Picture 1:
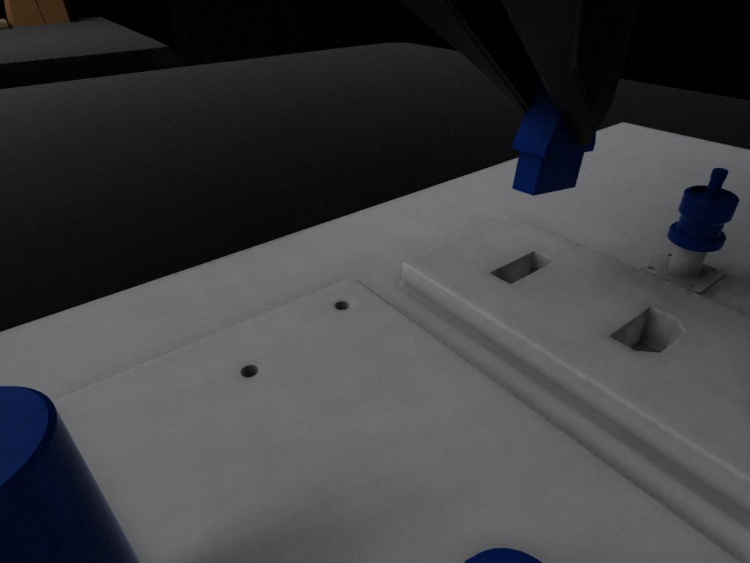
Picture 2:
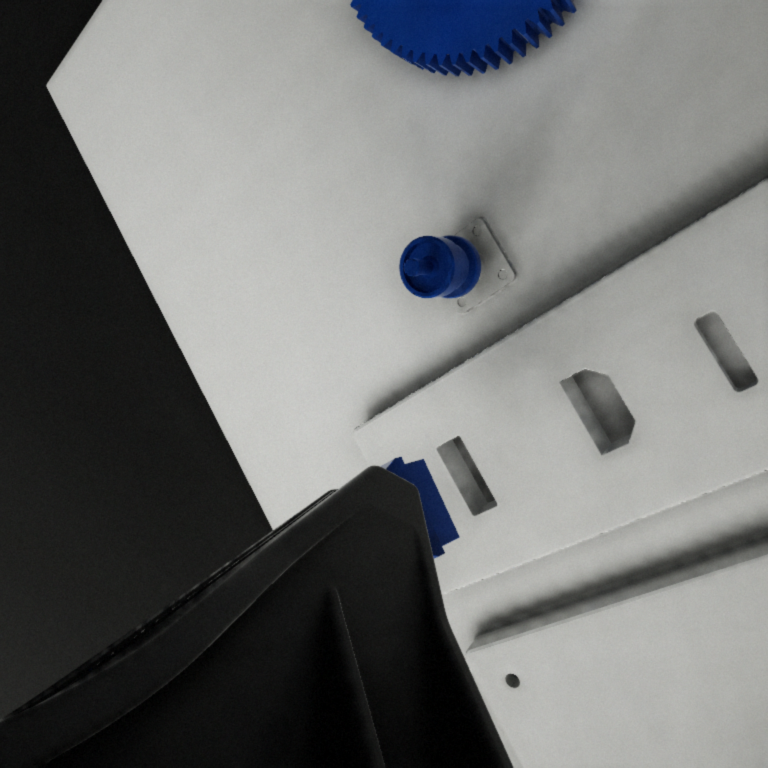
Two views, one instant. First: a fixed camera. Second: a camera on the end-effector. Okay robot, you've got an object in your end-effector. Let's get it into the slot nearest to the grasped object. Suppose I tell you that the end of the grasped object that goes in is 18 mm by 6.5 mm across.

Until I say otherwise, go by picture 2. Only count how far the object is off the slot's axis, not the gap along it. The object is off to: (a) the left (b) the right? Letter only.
b
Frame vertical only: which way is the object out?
Toward the top
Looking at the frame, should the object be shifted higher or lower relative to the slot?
Lower
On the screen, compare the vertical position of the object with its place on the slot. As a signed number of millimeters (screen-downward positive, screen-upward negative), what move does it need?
+1 mm
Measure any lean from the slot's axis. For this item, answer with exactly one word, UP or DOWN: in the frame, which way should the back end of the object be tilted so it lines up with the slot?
DOWN
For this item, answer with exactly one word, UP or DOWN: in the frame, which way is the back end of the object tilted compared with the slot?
UP
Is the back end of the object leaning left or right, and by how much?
Left, 6°
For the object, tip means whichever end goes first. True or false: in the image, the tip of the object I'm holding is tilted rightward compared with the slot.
True
